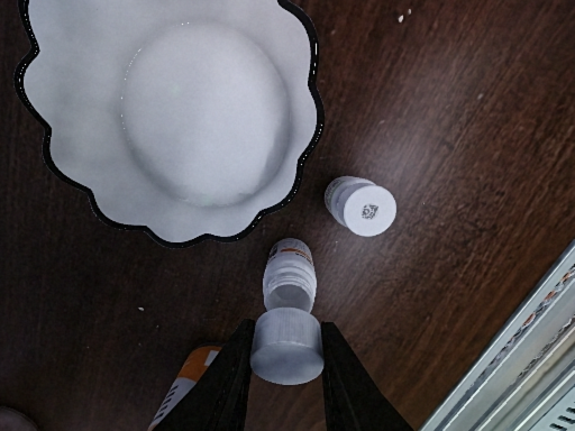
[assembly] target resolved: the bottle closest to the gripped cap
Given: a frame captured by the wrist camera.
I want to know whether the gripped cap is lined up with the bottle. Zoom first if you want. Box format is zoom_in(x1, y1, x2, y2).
zoom_in(220, 250, 370, 400)
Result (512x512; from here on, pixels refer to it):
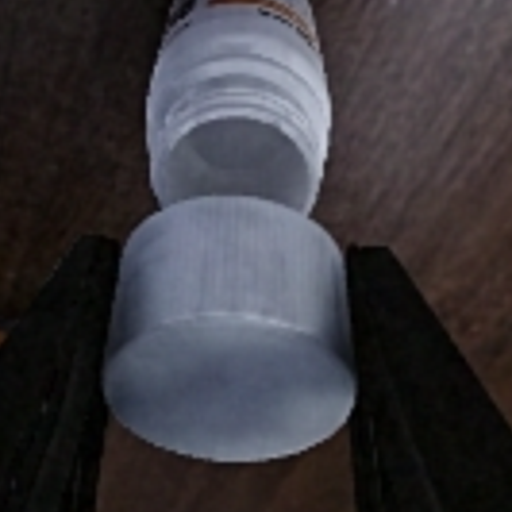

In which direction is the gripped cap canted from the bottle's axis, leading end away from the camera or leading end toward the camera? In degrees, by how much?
toward, 12 degrees

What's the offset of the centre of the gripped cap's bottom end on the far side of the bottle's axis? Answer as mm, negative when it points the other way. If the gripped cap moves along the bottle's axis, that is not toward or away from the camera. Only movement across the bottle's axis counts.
3.0

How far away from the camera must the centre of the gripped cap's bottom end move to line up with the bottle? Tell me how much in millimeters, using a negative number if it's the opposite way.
-3.0

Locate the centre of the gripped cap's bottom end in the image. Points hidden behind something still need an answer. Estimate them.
(232, 271)

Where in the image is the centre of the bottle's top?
(235, 182)

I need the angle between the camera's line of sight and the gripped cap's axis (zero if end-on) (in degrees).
56 degrees

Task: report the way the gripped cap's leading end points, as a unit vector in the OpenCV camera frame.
[0.03, -0.44, 0.90]

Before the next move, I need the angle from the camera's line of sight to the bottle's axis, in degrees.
38 degrees

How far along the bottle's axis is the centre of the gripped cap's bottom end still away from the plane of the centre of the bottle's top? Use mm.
13.8 mm

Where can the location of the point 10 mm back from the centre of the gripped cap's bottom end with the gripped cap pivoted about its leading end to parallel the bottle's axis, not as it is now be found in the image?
(230, 338)

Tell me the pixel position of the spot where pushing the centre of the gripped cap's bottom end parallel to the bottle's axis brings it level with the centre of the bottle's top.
(234, 199)
